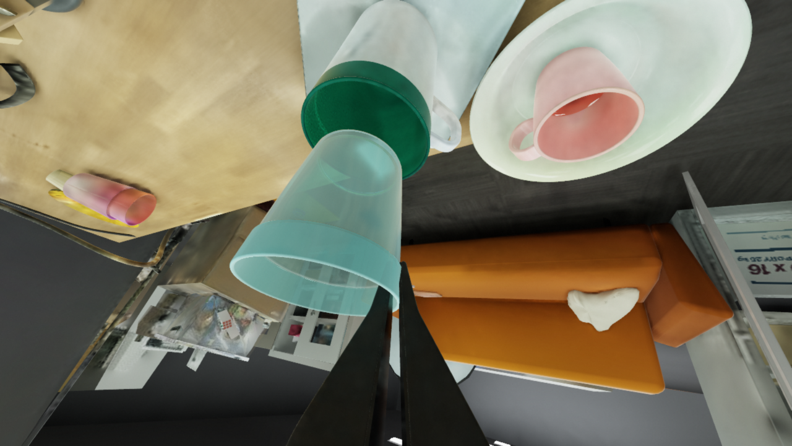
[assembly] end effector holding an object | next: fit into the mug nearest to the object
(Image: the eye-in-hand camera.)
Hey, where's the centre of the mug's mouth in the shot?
(365, 142)
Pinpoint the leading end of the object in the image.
(359, 165)
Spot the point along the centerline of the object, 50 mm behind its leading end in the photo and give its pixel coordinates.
(337, 232)
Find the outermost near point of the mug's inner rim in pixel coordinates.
(382, 88)
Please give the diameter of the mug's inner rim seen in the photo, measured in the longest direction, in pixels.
128 px
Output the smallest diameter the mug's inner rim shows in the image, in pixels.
92 px
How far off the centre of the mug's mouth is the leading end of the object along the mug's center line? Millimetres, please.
3.2 mm
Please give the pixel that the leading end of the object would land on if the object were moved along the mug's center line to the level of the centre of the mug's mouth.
(360, 162)
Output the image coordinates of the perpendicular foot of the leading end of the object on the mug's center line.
(364, 146)
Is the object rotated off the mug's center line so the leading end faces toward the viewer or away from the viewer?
away
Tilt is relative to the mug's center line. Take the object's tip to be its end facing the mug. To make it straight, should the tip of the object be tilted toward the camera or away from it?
The tip should be tilted 4° toward the camera.
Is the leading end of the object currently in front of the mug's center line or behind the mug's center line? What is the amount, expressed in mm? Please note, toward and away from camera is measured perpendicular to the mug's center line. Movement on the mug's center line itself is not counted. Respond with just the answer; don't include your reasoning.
behind, 18.0 mm
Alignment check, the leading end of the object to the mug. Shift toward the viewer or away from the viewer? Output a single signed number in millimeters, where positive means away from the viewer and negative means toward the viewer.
-18.0
